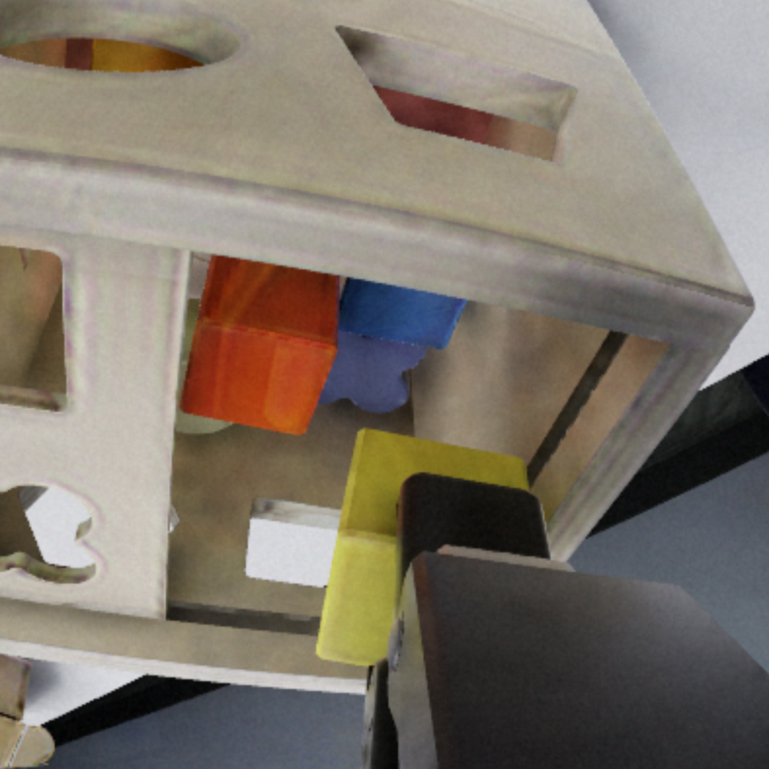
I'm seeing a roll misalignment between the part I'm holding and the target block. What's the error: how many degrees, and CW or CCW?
5° CCW
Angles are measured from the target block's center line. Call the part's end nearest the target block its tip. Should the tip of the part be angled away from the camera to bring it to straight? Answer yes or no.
no
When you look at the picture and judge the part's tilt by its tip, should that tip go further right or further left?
The tip should go further left.
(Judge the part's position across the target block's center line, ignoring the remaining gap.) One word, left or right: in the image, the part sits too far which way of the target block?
right
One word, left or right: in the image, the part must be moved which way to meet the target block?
left
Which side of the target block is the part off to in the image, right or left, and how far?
Right, 2 mm
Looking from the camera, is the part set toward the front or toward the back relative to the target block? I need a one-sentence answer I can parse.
It is set toward the front.
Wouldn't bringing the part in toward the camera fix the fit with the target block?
No
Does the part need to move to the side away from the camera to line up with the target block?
Yes
